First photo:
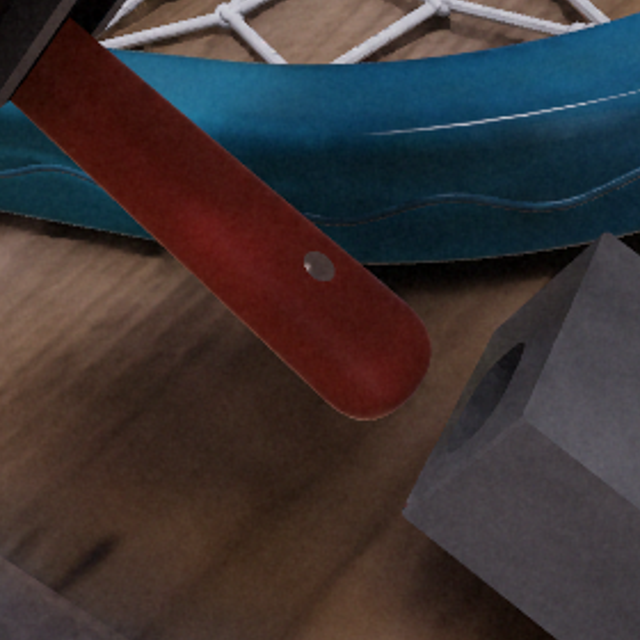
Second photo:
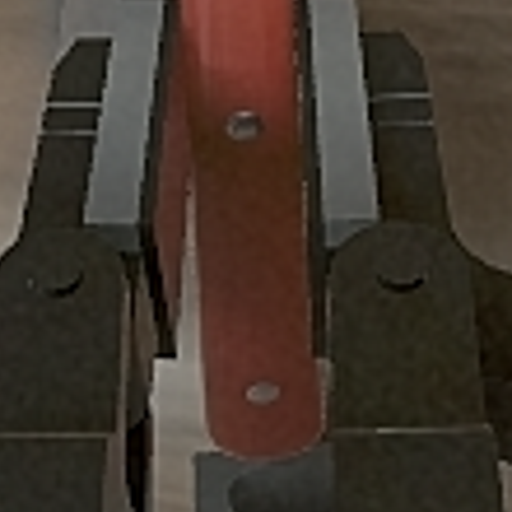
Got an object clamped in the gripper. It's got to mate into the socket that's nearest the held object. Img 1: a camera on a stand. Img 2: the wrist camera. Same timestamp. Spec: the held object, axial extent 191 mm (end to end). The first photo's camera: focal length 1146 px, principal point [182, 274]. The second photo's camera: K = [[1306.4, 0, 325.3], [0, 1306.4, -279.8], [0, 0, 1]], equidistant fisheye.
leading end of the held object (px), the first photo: [412, 392]
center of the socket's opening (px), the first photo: [485, 396]
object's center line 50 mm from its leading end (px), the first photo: [107, 113]
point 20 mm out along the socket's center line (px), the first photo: [353, 292]
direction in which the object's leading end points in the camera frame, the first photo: [0.74, 0.68, -0.02]
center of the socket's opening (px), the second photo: [290, 493]
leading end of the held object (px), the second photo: [267, 444]
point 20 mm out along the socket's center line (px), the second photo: [281, 406]
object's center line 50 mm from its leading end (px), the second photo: [250, 206]
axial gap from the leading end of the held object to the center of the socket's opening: 7 mm
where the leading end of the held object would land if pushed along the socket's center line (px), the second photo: [270, 473]
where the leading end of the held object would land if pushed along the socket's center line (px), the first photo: [457, 428]

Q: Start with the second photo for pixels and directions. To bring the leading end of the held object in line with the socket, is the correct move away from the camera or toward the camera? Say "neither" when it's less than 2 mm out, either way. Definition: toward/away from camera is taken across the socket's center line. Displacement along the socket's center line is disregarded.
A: toward

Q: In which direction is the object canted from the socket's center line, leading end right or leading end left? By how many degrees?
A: left, 1 deg

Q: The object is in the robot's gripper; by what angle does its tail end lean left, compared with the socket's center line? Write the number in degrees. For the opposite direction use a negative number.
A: -1

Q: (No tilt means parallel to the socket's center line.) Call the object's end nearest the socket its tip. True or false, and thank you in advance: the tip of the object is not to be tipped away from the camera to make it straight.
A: True

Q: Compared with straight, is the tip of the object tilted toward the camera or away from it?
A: The tip is tilted 5° away from the camera.
